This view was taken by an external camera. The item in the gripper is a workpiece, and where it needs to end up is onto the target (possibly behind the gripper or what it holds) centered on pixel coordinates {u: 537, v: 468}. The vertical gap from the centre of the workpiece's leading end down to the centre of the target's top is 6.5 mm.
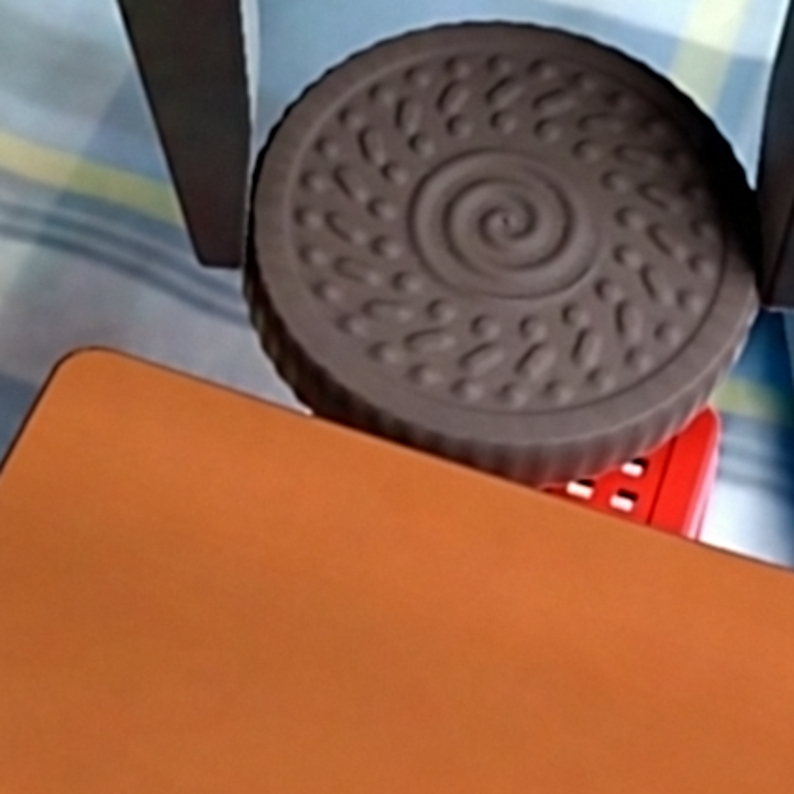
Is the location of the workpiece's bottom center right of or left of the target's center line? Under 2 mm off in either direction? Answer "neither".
Left
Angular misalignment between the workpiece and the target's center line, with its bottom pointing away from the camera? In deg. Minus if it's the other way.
9
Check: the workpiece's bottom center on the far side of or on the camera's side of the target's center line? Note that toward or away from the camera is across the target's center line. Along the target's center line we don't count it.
Far side
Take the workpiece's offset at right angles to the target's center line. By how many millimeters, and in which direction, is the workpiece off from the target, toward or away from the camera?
15.6 mm away from the camera
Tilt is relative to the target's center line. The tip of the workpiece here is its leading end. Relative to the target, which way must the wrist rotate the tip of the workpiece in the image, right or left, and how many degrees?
Right, 2 degrees
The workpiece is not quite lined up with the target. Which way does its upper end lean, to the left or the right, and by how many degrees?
To the right, 2°
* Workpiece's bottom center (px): [492, 272]
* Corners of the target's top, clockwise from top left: [429, 307], [732, 398], [658, 647], [331, 542]
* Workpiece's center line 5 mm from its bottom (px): [500, 241]
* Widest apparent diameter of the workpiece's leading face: 506 px
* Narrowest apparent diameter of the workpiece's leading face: 422 px
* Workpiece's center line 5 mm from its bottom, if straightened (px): [500, 234]
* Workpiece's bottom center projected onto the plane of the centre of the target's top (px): [483, 319]
